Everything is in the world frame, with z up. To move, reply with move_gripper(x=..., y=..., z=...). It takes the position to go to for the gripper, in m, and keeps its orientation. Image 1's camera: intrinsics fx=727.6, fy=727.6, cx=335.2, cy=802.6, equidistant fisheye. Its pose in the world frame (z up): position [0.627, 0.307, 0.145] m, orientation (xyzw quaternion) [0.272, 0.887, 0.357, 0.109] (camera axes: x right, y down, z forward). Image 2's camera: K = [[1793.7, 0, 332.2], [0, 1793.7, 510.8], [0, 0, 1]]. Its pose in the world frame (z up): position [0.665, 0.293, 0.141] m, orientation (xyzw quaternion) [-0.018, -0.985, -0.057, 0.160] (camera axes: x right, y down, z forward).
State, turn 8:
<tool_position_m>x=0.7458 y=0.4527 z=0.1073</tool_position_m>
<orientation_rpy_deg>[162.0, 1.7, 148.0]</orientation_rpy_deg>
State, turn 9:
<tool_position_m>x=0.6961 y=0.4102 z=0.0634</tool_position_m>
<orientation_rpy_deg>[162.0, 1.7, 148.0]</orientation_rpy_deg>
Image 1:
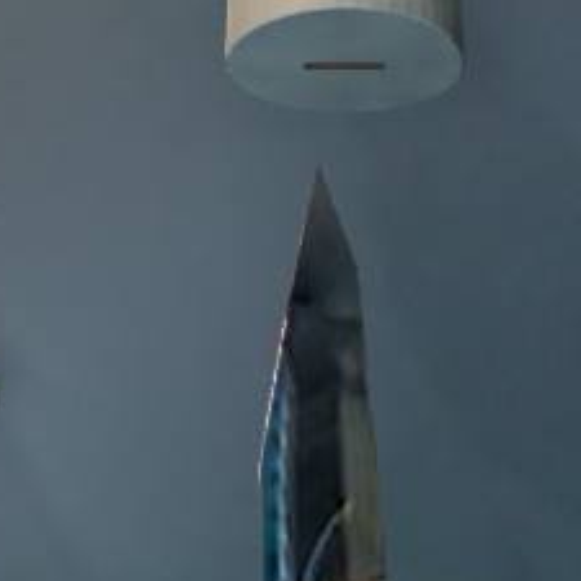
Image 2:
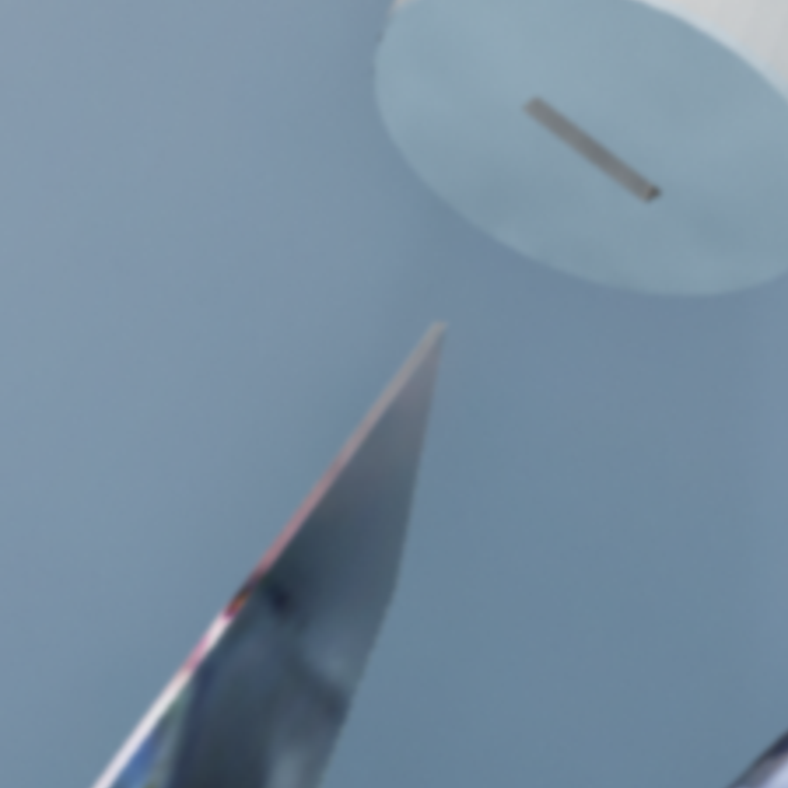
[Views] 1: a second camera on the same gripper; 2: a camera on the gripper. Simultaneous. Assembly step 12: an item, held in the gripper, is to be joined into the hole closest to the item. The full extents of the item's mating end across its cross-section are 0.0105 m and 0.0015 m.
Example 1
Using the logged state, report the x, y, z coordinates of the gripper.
x=0.6961 y=0.4102 z=0.0634
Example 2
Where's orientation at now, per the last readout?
[162.0, 1.7, 148.0]
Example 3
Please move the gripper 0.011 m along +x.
move_gripper(x=0.7071, y=0.4102, z=0.0634)
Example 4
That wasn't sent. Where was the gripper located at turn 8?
x=0.7458 y=0.4527 z=0.1073
